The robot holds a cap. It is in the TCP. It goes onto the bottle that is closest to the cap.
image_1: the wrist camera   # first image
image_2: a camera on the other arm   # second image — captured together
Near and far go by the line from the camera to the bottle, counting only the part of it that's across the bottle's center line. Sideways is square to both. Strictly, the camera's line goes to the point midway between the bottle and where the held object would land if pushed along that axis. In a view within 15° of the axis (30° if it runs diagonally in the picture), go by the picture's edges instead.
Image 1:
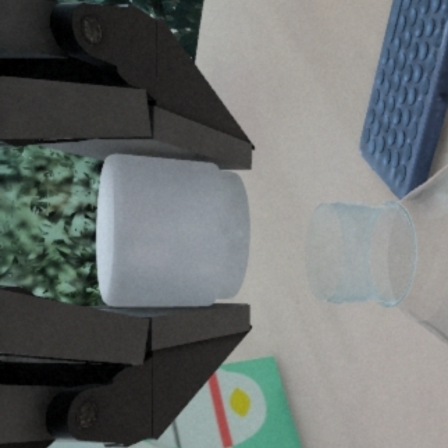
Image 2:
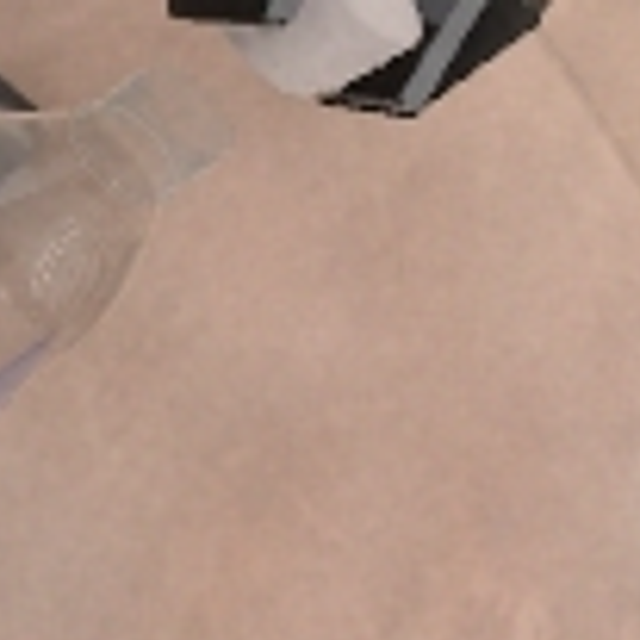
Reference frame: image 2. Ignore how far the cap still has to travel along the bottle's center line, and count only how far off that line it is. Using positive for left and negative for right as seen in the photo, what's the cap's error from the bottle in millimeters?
+4 mm

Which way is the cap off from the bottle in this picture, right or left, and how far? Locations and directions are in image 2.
Left, 4 mm
